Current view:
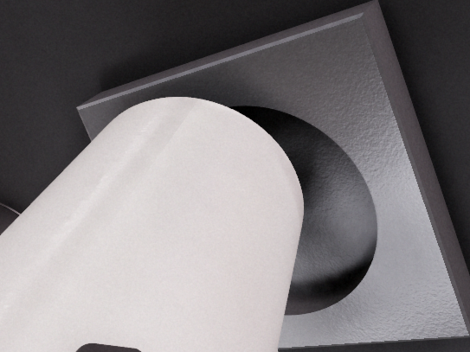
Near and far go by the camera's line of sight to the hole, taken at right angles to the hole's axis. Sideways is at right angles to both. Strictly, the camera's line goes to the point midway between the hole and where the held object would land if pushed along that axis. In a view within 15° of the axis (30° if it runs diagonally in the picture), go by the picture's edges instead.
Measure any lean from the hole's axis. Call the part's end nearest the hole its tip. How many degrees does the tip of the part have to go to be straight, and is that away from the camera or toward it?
3°, away from the camera
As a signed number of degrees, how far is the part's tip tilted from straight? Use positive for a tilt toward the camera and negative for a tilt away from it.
+3°
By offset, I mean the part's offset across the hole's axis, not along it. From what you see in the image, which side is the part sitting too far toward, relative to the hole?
The left
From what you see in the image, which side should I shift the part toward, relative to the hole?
The right
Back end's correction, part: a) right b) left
b
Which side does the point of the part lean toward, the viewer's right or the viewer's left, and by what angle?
The viewer's left, 10°
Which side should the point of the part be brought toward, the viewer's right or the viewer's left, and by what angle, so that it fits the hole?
The viewer's right, 10°
